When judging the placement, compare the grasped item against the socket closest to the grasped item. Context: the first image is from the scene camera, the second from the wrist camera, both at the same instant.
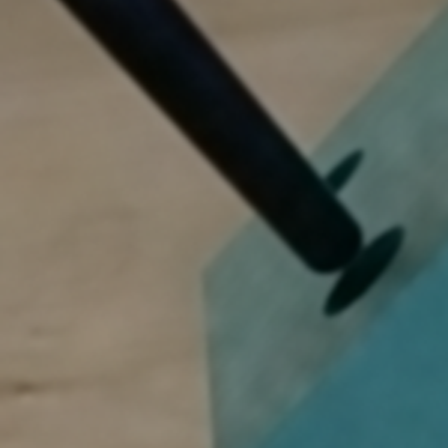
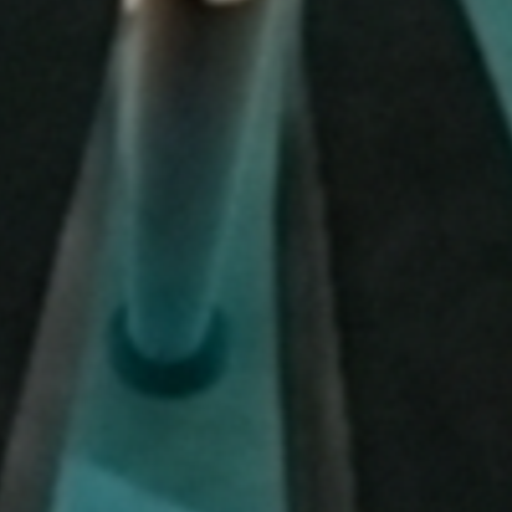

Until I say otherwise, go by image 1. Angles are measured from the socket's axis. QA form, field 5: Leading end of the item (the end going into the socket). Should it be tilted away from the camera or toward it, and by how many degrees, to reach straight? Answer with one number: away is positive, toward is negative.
-20°

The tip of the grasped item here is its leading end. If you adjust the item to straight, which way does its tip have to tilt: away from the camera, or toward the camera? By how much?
Toward the camera, 20 degrees

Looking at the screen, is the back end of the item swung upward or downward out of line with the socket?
upward

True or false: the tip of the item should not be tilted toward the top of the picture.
False
